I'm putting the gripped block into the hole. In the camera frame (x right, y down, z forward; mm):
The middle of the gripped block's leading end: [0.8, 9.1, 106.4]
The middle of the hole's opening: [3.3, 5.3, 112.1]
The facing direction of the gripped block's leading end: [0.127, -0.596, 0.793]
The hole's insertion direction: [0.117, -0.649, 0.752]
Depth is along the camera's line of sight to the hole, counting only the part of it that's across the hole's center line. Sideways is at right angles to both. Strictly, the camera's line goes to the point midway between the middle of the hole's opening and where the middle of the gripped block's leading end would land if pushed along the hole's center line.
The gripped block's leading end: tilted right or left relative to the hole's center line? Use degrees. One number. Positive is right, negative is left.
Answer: 1

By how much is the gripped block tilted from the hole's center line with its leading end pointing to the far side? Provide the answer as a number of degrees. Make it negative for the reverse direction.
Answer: 4

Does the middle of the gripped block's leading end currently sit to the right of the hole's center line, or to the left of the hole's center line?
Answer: left

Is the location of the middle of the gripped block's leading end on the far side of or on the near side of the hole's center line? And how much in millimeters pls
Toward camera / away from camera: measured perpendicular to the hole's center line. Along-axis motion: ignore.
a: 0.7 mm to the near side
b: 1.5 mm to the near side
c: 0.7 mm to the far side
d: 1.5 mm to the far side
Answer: a
